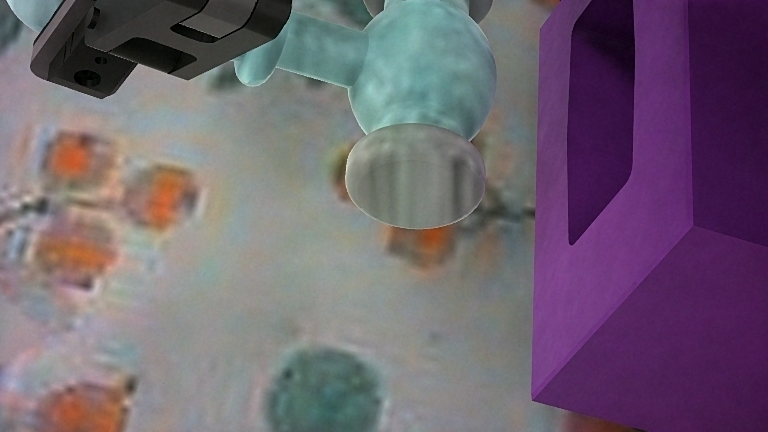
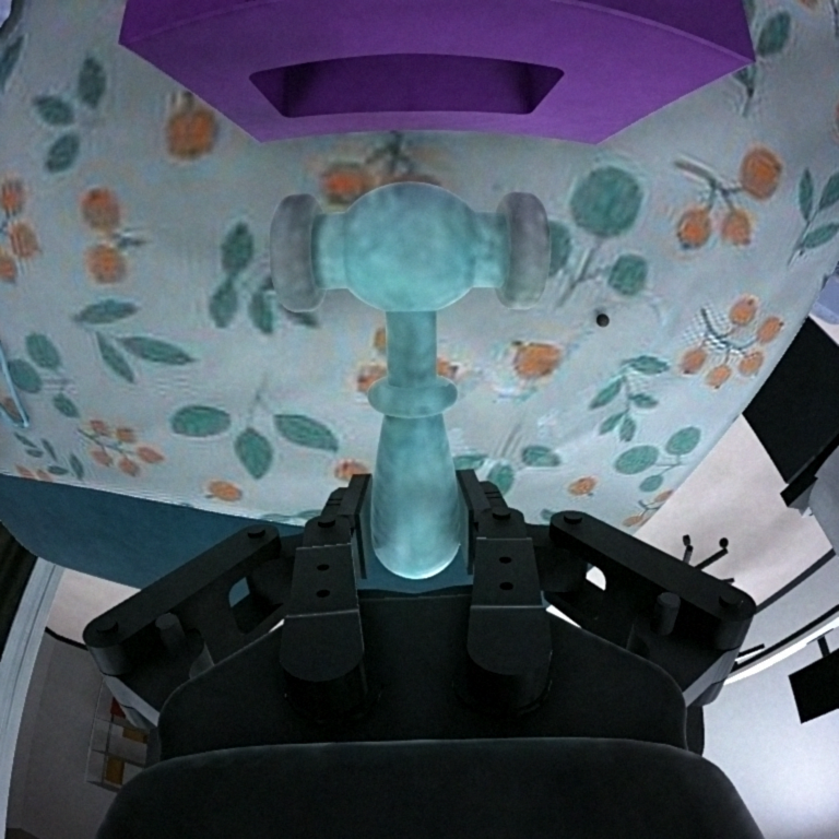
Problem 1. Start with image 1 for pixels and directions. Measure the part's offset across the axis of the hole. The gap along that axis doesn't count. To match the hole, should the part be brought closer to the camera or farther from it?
Closer
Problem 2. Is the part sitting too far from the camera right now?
Yes
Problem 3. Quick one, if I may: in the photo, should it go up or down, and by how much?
Up, 8.8 mm
